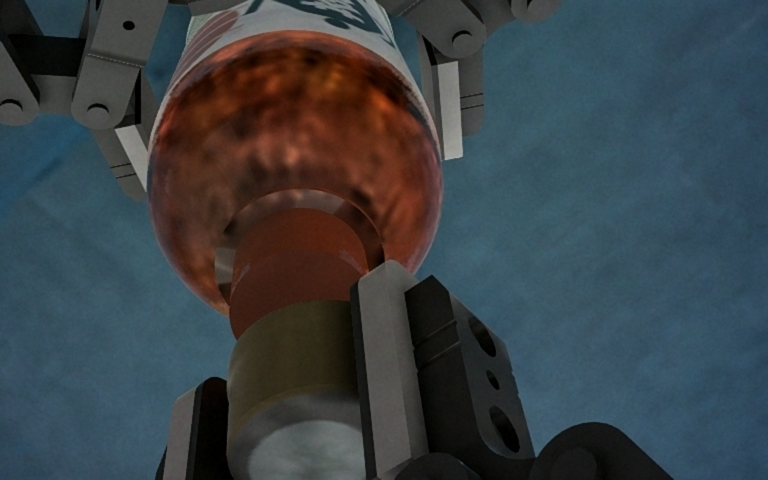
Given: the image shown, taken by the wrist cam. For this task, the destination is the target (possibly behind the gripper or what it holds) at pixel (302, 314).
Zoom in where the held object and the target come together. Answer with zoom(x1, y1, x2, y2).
zoom(110, 130, 460, 480)
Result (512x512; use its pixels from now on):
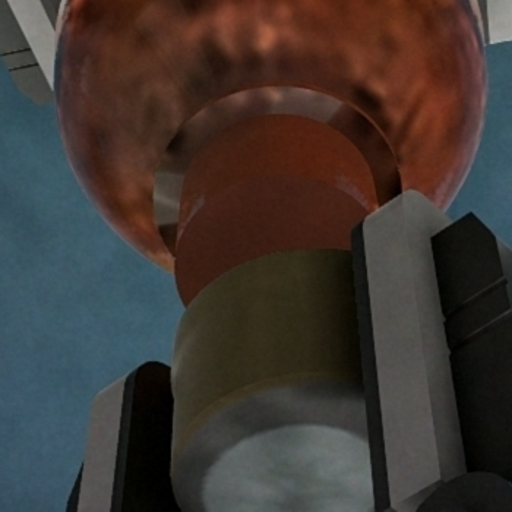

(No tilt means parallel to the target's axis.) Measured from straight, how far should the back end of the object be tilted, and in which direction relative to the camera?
11.9°, toward the camera

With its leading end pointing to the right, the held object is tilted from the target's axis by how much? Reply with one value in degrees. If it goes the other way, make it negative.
1.9

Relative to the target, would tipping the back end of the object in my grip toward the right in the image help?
Yes

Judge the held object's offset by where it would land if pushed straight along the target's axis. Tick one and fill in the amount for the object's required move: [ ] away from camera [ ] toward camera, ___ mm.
Toward camera, 2 mm

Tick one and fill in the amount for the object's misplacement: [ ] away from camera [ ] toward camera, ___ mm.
Away from camera, 2 mm
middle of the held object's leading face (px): (316, 352)
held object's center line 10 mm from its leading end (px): (318, 423)
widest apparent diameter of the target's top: 213 px
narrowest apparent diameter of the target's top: 182 px
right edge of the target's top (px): (388, 261)
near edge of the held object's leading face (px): (309, 246)
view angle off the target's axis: 30.9°
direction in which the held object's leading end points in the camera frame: [-0.07, -0.62, 0.78]
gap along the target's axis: 15 mm
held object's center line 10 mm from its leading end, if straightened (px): (321, 407)
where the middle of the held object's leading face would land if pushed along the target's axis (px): (310, 279)
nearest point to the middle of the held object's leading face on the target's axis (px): (284, 341)
